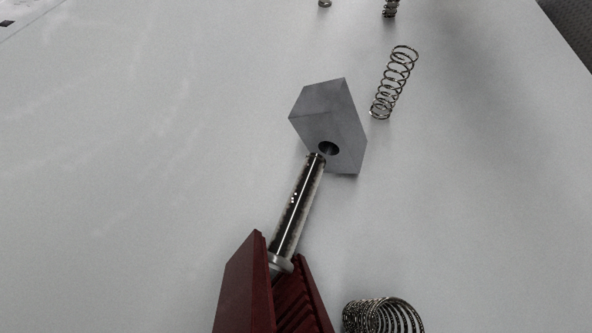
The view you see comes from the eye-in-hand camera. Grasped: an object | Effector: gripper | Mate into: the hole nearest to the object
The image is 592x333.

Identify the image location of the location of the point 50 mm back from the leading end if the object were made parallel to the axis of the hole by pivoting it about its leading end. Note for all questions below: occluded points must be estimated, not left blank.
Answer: [283, 246]
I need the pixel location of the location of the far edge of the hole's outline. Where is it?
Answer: [326, 154]
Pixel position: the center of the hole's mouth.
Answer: [328, 148]
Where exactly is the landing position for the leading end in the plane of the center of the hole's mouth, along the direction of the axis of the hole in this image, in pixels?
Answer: [320, 148]
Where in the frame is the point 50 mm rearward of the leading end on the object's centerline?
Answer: [282, 245]
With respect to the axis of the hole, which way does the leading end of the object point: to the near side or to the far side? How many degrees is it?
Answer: far side, 1 deg
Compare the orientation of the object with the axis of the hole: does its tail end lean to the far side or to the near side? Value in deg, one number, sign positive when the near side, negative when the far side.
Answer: 1
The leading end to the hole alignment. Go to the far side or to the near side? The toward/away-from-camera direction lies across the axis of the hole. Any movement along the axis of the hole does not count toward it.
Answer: near side
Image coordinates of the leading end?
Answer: [316, 159]
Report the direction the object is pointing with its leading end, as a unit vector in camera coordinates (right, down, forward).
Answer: [0.35, -0.79, 0.50]
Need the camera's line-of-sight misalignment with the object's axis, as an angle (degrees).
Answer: 56 deg
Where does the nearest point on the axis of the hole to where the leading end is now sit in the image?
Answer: [324, 158]
